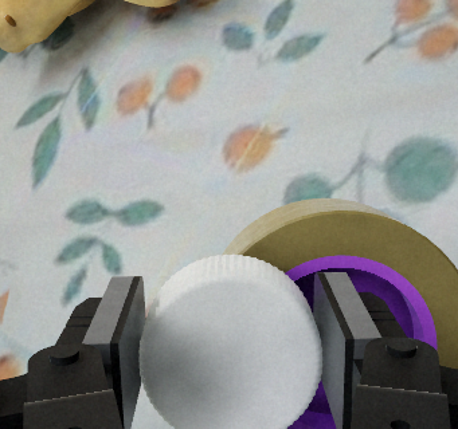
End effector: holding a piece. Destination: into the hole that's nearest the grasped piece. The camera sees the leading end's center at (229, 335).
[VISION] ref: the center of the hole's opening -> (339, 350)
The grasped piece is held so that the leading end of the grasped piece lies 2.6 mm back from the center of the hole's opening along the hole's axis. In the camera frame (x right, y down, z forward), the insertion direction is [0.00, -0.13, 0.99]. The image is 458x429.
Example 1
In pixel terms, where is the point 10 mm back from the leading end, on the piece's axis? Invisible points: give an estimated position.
(230, 352)
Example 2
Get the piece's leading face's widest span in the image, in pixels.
170 px
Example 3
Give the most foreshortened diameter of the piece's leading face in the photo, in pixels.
159 px
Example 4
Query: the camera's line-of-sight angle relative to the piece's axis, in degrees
21°
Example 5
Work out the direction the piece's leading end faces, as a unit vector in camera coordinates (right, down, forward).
[-0.01, -0.19, 0.98]
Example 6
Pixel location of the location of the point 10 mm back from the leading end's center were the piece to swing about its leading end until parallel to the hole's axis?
(229, 349)
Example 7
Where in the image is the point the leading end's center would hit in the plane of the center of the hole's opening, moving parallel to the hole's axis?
(229, 332)
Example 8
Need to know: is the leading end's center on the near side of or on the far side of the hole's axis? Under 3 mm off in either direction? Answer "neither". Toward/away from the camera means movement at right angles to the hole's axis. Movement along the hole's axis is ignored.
Near side
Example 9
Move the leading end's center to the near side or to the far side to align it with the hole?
Far side
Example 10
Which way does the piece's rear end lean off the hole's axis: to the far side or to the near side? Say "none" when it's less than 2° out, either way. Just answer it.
Far side
